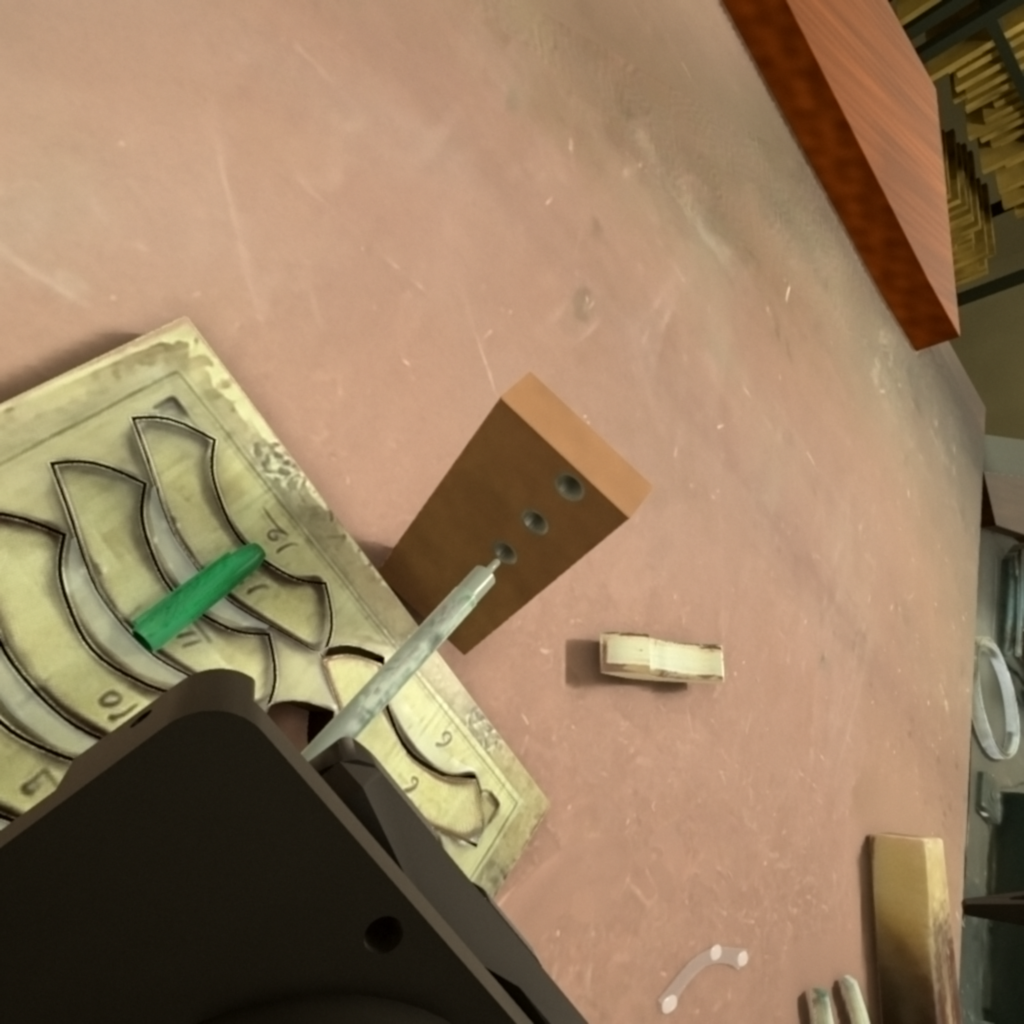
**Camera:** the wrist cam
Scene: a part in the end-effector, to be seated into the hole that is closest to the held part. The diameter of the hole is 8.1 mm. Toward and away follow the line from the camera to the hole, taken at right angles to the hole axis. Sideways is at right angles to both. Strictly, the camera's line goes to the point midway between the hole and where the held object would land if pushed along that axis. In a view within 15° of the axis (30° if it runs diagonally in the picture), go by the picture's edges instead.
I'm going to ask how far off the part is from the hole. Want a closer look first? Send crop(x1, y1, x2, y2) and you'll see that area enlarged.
crop(400, 470, 570, 640)
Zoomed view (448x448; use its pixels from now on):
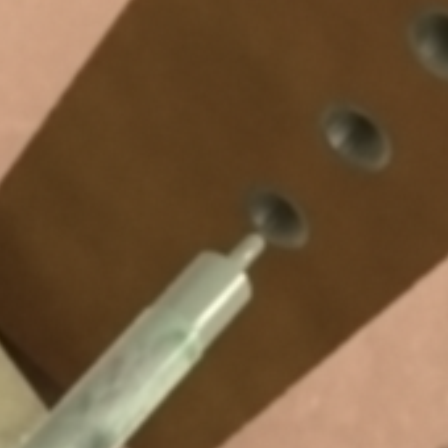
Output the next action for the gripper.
It's lined up and straight, so slide it straight in.
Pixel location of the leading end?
(259, 237)
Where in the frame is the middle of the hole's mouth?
(354, 137)
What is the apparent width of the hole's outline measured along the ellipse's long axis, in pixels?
68 px
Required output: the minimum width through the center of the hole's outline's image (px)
44 px
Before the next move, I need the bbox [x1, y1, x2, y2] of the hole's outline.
[325, 109, 383, 164]
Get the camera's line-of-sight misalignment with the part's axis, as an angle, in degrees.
56°
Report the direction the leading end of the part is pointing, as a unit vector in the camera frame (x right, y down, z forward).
[0.55, -0.57, 0.61]
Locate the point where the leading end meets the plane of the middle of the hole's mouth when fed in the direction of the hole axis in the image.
(350, 137)
